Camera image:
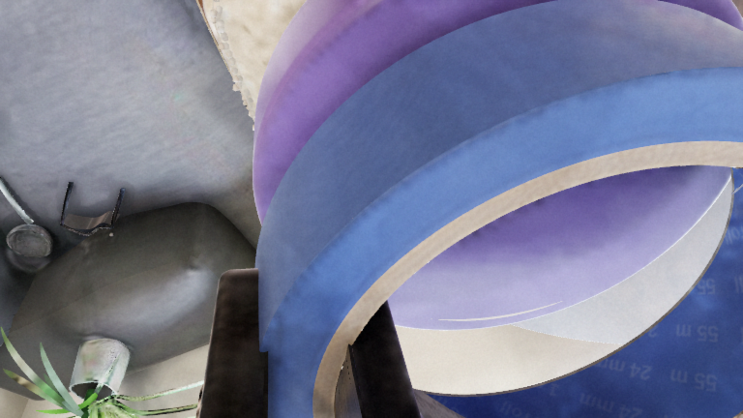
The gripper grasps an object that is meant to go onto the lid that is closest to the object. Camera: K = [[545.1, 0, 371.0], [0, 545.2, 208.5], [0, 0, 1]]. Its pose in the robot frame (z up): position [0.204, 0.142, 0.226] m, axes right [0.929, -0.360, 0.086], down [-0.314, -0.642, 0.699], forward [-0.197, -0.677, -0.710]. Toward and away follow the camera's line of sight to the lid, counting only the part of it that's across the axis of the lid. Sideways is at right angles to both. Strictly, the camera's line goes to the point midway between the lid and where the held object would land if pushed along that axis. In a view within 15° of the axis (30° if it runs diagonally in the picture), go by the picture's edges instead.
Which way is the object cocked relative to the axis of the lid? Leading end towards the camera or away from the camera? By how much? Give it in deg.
Away, 5°
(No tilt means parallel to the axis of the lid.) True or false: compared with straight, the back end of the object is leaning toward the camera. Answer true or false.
true
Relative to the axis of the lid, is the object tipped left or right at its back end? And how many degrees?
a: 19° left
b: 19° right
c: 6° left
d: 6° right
d
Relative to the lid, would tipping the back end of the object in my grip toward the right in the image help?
No
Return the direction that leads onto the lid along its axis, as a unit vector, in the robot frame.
[0.00, 0.00, -1.00]
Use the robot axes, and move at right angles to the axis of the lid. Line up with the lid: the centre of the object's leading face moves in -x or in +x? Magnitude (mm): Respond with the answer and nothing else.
-x, 0.3 mm
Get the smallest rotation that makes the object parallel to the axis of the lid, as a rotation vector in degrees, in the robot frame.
[5, -6, 0]
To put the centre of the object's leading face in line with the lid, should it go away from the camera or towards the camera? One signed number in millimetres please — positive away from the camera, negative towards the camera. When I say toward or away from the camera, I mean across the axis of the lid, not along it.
-8.3
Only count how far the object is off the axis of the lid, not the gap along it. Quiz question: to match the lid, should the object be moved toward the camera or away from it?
Toward it
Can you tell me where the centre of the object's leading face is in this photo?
[527, 270]
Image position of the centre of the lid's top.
[500, 196]
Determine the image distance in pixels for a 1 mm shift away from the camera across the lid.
3.6
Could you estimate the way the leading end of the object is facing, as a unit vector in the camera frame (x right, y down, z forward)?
[-0.15, -0.60, 0.78]
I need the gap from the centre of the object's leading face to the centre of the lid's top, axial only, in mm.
12.0 mm
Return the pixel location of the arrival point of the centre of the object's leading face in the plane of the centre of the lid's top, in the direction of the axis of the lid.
[510, 223]
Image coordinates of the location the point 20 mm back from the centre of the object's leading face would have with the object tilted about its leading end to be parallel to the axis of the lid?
[564, 368]
